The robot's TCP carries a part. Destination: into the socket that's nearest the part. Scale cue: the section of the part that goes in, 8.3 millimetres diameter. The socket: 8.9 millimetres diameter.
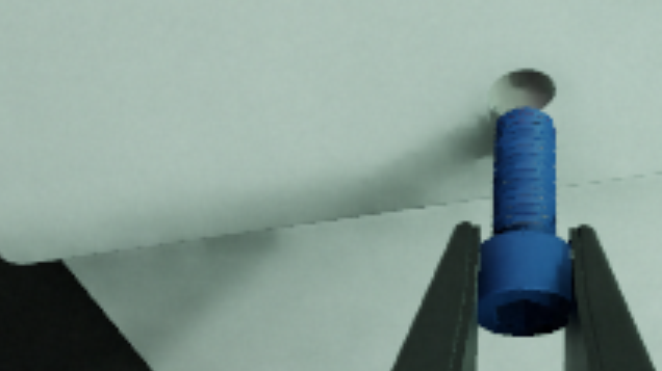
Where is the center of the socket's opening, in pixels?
(521, 94)
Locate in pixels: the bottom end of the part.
(525, 126)
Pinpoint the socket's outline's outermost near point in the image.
(516, 71)
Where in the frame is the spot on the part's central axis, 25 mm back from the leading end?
(525, 290)
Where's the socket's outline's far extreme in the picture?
(526, 116)
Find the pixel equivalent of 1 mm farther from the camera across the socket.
5.0
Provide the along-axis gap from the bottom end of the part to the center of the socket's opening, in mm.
2.7 mm
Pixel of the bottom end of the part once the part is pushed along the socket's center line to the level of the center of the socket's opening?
(522, 111)
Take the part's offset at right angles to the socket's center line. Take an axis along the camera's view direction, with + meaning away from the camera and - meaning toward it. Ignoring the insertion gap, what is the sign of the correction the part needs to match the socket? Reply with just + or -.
-
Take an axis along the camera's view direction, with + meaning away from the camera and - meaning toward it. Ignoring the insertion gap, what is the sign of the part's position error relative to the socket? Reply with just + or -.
+
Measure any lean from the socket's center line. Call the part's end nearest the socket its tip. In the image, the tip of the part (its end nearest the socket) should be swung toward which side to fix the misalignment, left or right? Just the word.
left
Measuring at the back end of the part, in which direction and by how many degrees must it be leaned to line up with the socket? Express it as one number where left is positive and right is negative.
-9°
